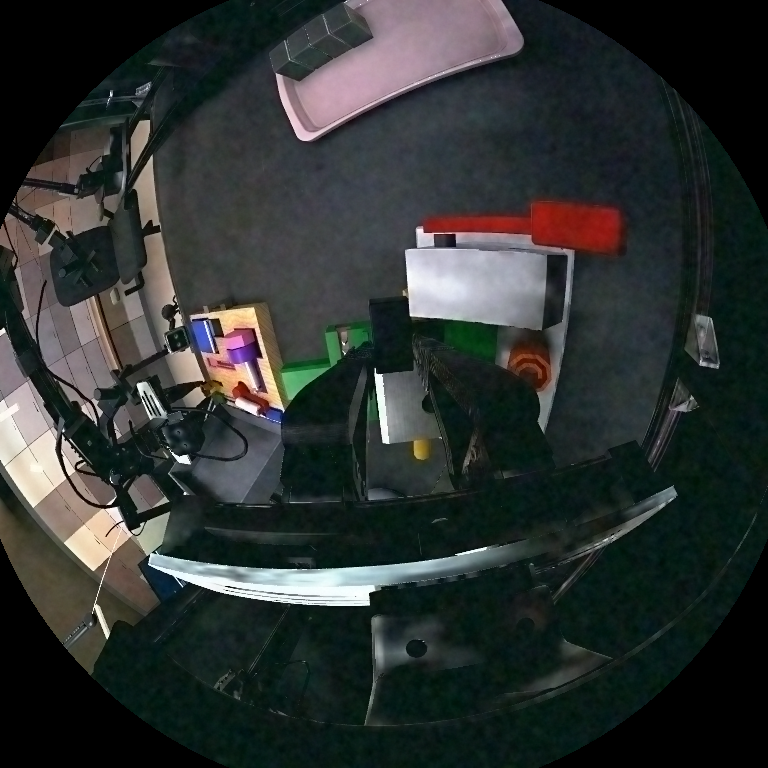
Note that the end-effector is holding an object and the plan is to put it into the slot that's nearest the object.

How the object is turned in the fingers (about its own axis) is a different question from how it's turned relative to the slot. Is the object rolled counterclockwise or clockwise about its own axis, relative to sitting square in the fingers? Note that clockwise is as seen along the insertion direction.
clockwise
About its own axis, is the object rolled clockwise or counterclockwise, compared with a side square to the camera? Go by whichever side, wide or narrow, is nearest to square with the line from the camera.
clockwise
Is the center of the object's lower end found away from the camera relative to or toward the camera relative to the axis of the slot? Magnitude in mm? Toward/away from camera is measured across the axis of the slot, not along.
Can't tell exactly from this view: probably between 1.0 mm toward and 21.0 mm away. I'd look again from closer, or from another side.
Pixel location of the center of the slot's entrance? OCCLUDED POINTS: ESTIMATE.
(217, 383)
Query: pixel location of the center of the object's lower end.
(215, 383)
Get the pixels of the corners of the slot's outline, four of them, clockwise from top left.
(212, 379), (221, 382), (223, 387), (213, 384)
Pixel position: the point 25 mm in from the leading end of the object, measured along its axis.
(204, 390)
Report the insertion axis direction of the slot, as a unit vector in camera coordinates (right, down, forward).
[0.47, -0.47, 0.75]
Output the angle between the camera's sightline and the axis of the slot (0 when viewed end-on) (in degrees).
68°
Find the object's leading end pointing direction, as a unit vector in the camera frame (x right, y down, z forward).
[0.51, -0.45, 0.74]
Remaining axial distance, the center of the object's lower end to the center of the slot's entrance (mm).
1.8 mm
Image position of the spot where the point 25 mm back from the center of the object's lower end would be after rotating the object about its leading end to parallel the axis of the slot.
(205, 390)
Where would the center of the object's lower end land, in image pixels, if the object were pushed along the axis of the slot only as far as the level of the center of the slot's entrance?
(216, 383)
